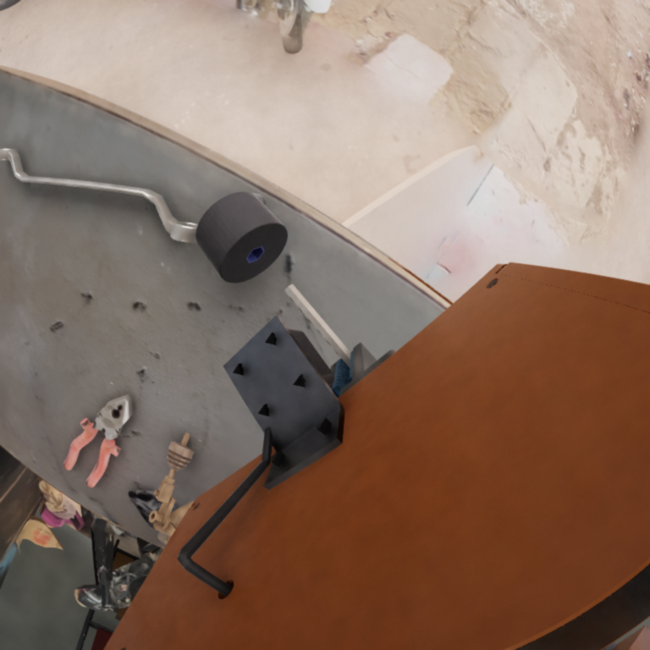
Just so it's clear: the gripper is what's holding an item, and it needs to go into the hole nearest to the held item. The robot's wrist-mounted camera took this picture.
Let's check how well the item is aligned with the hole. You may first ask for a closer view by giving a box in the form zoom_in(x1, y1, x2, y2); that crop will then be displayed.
zoom_in(230, 240, 340, 350)
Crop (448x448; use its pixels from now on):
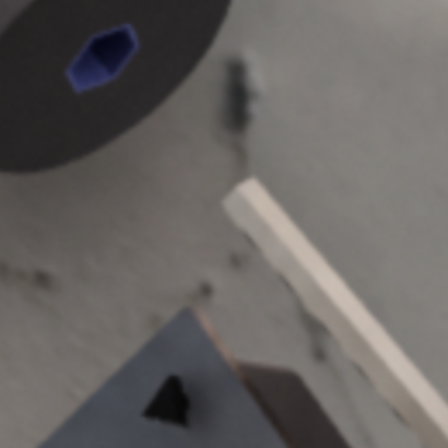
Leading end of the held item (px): x=237, y=192
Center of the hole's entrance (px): x=103, y=58
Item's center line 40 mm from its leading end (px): x=411, y=395
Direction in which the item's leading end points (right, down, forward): [-0.65, -0.76, 0.06]
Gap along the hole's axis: 26.5 mm
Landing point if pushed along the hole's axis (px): x=138, y=73

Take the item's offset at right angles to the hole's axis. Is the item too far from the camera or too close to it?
Too far from the camera, by 10.8 mm.

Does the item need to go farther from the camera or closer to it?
Closer to the camera, by 10.8 mm.

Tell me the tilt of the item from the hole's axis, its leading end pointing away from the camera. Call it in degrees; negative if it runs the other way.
-9.0

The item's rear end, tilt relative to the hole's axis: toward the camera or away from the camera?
Away

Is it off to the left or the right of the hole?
right
